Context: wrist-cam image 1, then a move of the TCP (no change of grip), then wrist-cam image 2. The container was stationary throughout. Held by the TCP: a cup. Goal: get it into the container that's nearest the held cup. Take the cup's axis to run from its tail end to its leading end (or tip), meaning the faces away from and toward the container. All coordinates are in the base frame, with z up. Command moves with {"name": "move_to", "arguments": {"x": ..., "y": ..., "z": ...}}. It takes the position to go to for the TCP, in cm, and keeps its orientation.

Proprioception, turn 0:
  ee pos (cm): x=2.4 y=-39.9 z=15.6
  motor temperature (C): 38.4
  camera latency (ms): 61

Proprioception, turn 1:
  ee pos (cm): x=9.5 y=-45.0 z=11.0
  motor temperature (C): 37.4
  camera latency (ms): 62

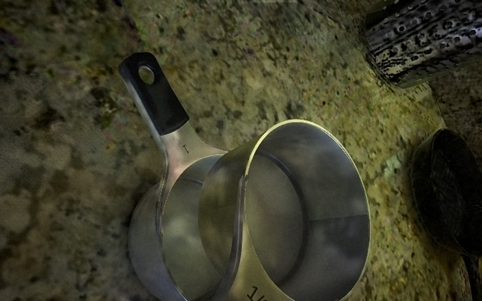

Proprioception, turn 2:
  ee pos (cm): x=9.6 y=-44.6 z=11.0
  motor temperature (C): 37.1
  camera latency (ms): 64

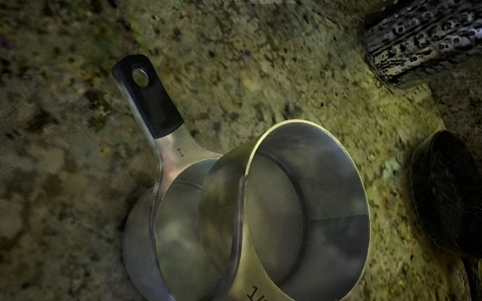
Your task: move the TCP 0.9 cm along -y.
{"name": "move_to", "arguments": {"x": 9.6, "y": -45.5, "z": 11.0}}
